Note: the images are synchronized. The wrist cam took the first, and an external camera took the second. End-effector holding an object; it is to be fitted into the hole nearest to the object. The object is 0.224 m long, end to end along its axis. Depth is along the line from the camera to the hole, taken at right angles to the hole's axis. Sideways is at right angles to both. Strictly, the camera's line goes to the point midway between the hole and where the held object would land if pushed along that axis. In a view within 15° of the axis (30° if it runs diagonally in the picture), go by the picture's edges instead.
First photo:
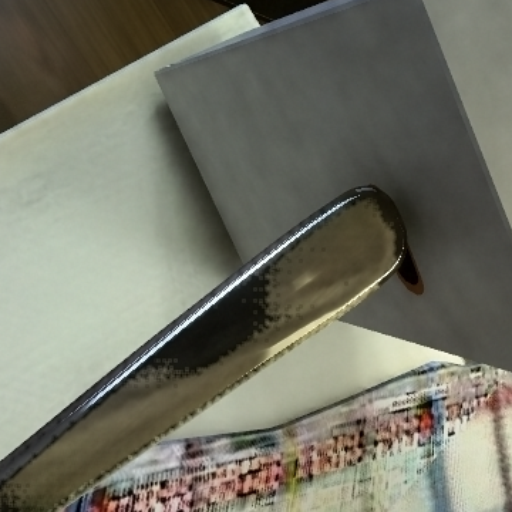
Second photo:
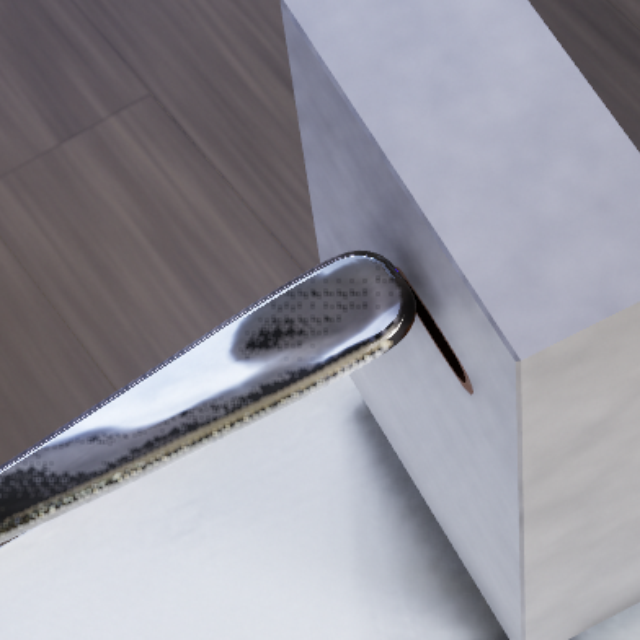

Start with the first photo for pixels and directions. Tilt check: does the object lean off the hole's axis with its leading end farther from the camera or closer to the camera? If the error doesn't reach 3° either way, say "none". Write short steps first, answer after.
If it were straight, the object would be seen about 58° from end-on
It's seen about 62° from end-on
Its tail end leans 62 - 58 = 4° farther from the camera, so its leading end points closer to the camera
Answer: closer

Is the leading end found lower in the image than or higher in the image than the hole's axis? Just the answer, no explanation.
higher

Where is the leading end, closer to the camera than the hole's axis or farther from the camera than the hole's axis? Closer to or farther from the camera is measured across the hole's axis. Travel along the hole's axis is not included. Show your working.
The first photo: leading end at (398, 213), hole at (393, 240)
The second photo: leading end at (404, 278), hole at (433, 330)
Let g be the gap along the axis, d the offset away from the first photo's camera, and s the offset downward in the first photo
s ≈ -3.7 mm
In the first photo it looks -3.8 mm out along the axis: 0.86 g + 0.51 d + 0.01 s = -3.8
In the second photo it looks -9.5 mm across the axis (down is positive): 0.78 d + 0.62 s = -9.5
Solving: g = 1.1 mm, d = -9.2 mm
Answer: closer

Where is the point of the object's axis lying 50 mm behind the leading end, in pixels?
(173, 379)

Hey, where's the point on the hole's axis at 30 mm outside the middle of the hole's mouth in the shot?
(279, 327)

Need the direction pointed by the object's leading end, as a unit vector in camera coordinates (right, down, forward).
[0.75, -0.45, 0.49]

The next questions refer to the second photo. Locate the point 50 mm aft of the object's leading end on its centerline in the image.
(129, 435)

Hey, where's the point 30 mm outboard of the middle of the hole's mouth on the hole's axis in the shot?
(266, 413)

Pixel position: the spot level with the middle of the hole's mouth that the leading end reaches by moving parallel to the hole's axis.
(410, 275)

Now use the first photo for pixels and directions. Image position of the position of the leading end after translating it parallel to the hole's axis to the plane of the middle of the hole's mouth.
(401, 210)

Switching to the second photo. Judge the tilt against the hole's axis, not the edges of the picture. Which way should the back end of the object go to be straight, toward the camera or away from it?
Toward the camera, by 3°.
